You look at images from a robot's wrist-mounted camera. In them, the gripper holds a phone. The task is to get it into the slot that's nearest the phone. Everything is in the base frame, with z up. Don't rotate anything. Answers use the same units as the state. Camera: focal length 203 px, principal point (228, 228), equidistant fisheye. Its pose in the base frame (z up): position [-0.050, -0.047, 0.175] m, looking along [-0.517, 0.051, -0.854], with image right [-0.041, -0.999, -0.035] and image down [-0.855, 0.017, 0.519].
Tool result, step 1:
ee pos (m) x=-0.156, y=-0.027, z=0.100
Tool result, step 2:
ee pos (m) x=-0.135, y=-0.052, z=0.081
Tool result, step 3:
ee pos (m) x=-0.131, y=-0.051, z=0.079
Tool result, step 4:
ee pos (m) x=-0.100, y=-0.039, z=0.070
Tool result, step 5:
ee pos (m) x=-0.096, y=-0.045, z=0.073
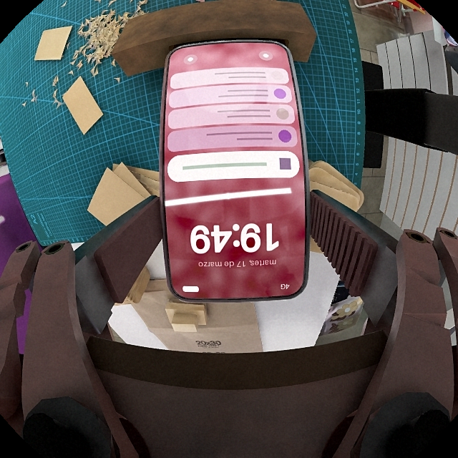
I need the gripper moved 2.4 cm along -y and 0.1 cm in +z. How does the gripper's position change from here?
x=0.000, y=-0.024, z=0.001

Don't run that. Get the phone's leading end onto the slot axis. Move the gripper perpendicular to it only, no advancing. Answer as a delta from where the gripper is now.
x=-0.001, y=0.000, z=-0.002

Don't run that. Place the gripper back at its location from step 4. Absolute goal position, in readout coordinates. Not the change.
x=-0.100, y=-0.039, z=0.070
